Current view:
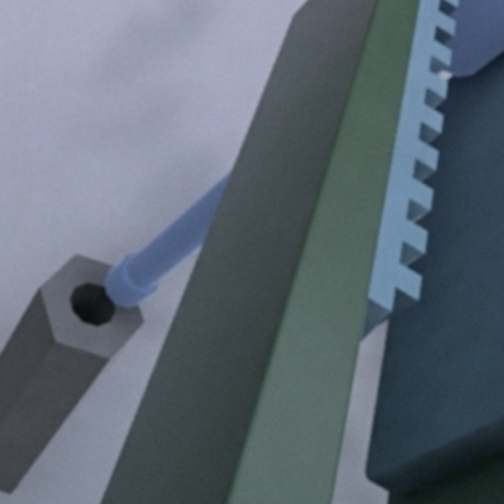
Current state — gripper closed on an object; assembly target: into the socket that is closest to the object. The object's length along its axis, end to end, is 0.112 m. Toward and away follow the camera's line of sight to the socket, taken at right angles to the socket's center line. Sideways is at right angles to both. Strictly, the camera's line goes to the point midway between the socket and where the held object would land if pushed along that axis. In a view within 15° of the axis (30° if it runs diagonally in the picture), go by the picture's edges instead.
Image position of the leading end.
(123, 288)

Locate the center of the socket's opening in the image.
(92, 304)

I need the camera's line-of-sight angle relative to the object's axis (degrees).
29

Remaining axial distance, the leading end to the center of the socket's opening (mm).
3.9 mm

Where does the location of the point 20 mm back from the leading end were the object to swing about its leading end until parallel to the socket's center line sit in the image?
(164, 227)

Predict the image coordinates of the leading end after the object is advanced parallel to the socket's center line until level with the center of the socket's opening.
(115, 299)

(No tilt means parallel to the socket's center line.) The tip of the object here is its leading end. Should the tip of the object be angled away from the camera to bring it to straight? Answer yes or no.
no

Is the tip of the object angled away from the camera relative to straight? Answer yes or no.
yes

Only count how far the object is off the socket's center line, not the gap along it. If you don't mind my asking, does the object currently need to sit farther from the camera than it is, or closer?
closer

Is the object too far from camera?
Yes

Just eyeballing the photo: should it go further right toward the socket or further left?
It should go further left.

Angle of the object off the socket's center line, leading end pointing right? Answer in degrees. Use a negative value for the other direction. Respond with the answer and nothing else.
-7

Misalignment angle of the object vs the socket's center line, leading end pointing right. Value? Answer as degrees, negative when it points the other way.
-7
